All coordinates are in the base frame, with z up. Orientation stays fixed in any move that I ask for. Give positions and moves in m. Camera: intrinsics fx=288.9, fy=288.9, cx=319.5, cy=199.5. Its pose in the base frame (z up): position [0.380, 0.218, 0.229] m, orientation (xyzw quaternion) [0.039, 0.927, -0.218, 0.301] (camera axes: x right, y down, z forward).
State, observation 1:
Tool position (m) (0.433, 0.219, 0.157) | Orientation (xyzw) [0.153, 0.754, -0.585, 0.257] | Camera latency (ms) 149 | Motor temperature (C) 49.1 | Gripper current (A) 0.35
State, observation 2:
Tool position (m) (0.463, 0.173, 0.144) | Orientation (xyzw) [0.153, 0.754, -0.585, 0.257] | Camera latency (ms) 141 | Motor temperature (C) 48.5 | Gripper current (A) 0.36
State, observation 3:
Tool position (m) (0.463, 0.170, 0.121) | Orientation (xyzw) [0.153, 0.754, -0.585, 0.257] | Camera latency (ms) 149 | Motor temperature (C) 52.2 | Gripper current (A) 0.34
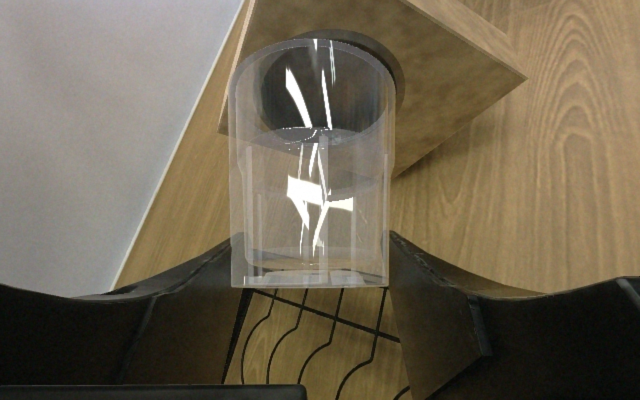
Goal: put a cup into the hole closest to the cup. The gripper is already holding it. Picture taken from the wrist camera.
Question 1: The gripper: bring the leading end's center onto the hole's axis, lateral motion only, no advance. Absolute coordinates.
(0.469, 0.171, 0.095)

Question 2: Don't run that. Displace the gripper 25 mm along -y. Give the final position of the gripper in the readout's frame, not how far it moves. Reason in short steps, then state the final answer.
Now at (0.463, 0.170, 0.121)
Move by (0.000, -0.025, 0.000)
x: 0.463 + 0.000 = 0.463
y: 0.170 - 0.025 = 0.145
z: 0.121 + 0.000 = 0.121
Answer: (0.463, 0.145, 0.121)
